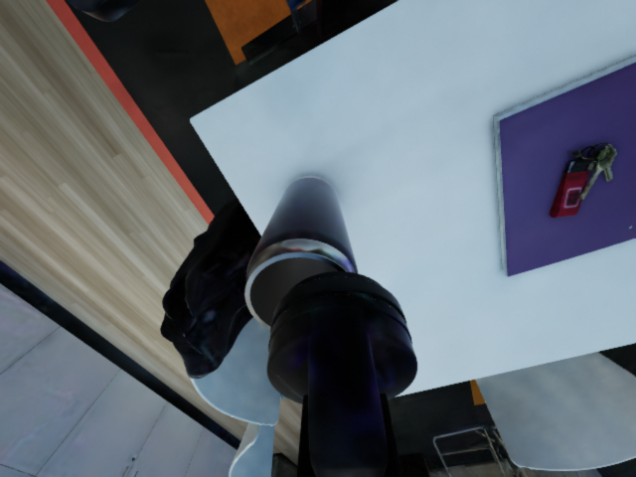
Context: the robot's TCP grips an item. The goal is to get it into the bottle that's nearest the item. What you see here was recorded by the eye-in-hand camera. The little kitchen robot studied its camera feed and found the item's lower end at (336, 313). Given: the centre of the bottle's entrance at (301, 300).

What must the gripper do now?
Tilt the item's back end 4.5° closer to the camera, pivoting on its leading end. Shift the item 2.3 cm left and 0.2 cm farther from the camera. Then slide it straight in.

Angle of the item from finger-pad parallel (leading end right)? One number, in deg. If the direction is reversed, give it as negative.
-0.8

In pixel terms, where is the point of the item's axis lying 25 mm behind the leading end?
(339, 351)

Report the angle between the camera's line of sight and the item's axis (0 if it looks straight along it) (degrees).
51.0

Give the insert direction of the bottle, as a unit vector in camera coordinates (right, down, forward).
[0.00, -0.46, 0.89]

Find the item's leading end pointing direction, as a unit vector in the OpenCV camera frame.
[0.00, -0.53, 0.85]

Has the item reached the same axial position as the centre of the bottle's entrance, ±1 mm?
no

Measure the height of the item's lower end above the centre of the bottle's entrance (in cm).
1.3

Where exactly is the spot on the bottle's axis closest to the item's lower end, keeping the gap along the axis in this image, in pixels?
(299, 315)

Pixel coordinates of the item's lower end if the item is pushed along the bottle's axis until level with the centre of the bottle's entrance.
(334, 298)

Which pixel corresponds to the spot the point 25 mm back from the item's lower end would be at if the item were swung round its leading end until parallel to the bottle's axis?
(339, 349)

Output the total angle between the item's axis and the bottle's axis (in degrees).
4.5
